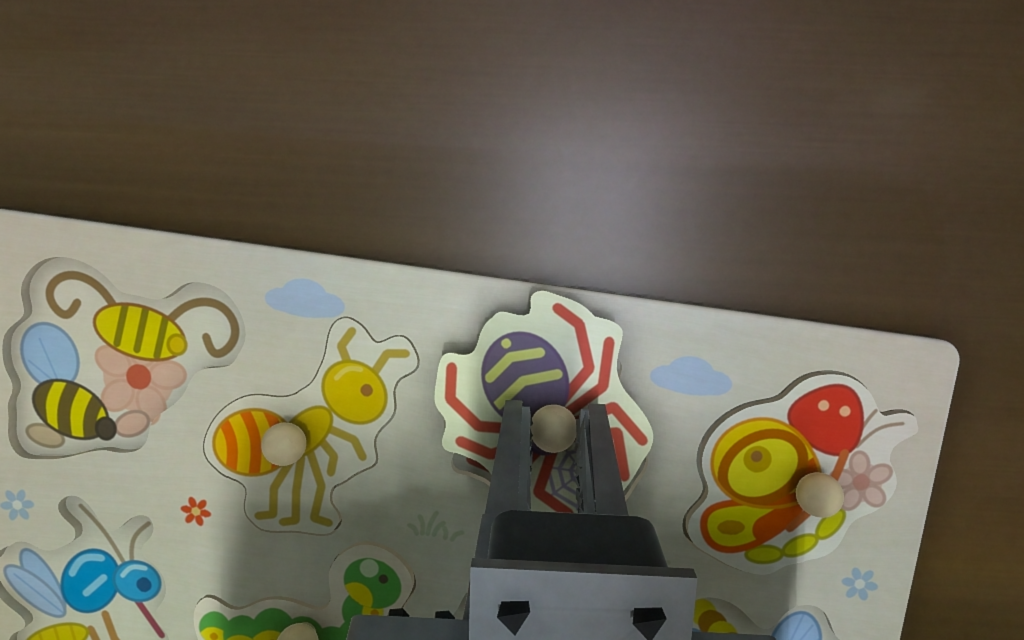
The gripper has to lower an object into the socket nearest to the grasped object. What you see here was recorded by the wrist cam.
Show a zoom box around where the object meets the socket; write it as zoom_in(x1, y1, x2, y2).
zoom_in(270, 90, 770, 590)
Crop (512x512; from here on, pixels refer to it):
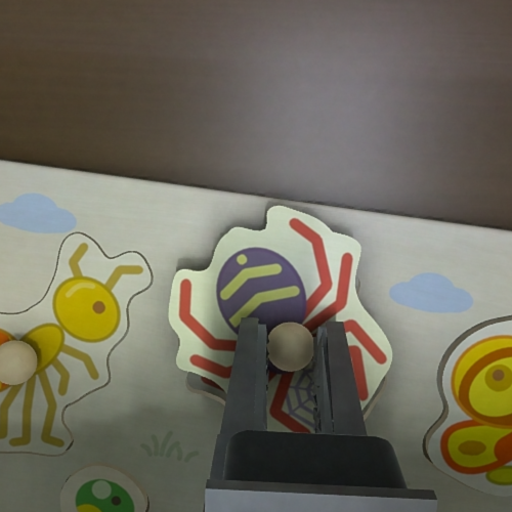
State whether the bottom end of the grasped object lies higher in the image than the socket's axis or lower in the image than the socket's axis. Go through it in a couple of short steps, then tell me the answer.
Leading end at (282, 326), socket at (285, 354)
Gap along the axis ≈ 12.2 mm
Pushed straight in, it lands at (282, 316)
Its miss has a component of 38.7 px toward the top of the picture
Scale that way ≈ 3.32 px/mm
Offset = 38.7 / 3.32 = 11.7 mm
Answer: higher
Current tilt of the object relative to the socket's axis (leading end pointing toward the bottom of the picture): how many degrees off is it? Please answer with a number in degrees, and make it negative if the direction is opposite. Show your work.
Leading end at (282, 326)
10 mm back along its center line: (284, 331)
If it were straight, that would be at (283, 335)
The difference has a component of 4.6 px toward the top of the picture
At about 3.75 px/mm, that's 4.6 / 3.75 = 1.2 mm
Its tail end leans asin(1.2 / 10) = 7° that way, so its leading end points toward the bottom of the picture
Answer: 7
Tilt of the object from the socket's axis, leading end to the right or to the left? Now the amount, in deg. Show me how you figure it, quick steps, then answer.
Leading end at (282, 326)
10 mm back along its center line: (284, 331)
If it were straight, that would be at (283, 335)
The difference has a component of 1.0 px to the right
At about 3.85 px/mm, that's 1.0 / 3.85 = 0.3 mm
Its tail end leans asin(0.3 / 10) = 2° that way, so its leading end points to the left
Answer: left, 2 degrees
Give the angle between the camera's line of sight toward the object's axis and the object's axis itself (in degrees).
7 degrees
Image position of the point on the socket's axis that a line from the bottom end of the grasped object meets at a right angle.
(286, 367)
